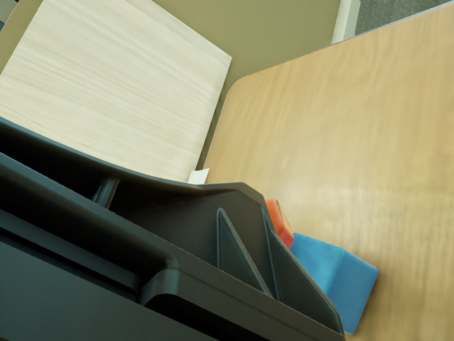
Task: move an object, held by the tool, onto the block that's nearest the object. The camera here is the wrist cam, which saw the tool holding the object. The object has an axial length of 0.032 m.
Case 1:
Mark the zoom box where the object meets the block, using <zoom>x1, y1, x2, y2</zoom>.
<zoom>170, 101, 410, 341</zoom>
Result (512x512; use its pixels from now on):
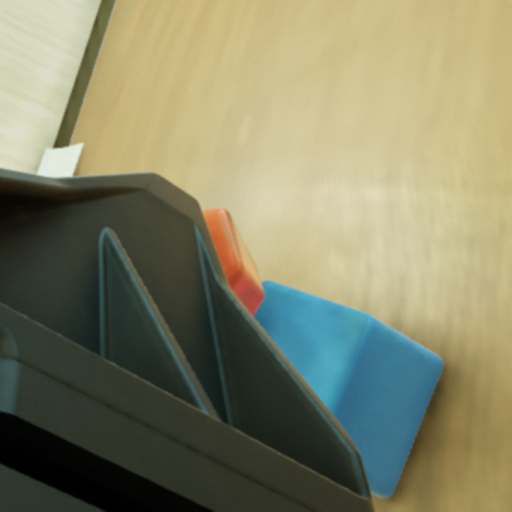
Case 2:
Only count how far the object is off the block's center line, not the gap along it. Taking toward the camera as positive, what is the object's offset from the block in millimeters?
-12.2 mm
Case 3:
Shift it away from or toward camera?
Toward
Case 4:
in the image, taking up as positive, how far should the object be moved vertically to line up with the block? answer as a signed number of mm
-7.9 mm
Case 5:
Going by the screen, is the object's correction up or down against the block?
The correction is down on the screen.
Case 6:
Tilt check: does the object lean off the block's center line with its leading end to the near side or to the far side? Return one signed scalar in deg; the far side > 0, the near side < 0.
-5
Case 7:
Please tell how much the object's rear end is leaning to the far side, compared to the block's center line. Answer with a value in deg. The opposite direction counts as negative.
5
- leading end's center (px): (237, 298)
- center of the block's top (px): (280, 364)
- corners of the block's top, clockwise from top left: (259, 274), (370, 314), (306, 473), (201, 410)
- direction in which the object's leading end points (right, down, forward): [0.75, 0.43, 0.51]
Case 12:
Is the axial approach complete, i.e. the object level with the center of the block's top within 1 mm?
no
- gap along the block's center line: 5.8 mm
